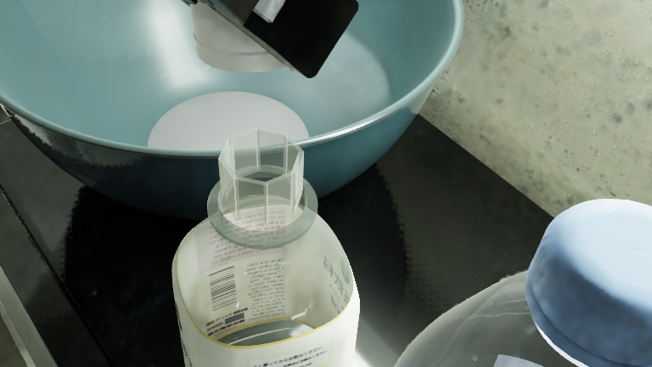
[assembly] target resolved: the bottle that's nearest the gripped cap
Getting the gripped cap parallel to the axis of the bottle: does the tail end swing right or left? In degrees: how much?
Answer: Right, 4.3 degrees

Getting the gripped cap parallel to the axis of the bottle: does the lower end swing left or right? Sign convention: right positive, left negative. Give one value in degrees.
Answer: -4.3

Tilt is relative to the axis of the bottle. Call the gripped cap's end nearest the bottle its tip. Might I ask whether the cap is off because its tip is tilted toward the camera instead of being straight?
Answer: Yes

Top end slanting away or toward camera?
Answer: away

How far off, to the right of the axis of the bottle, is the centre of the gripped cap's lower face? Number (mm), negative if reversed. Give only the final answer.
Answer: -1.0

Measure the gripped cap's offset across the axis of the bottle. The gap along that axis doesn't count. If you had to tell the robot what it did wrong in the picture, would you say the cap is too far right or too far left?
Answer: I'd say it's too far left.

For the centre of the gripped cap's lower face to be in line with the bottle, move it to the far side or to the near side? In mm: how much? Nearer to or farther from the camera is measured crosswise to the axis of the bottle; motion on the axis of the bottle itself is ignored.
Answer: Near side, 1.8 mm

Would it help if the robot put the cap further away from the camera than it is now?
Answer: No

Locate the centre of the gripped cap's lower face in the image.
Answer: (255, 44)

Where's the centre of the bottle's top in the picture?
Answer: (261, 155)

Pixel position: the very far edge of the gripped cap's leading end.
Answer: (255, 19)

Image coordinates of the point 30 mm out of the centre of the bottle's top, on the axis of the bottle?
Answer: (260, 66)

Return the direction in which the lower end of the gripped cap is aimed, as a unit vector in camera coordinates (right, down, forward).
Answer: [0.03, 0.79, 0.61]

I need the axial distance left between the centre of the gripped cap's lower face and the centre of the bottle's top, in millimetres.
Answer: 35.4 mm

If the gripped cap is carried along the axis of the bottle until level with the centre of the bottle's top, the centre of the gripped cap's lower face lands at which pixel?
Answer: (257, 150)
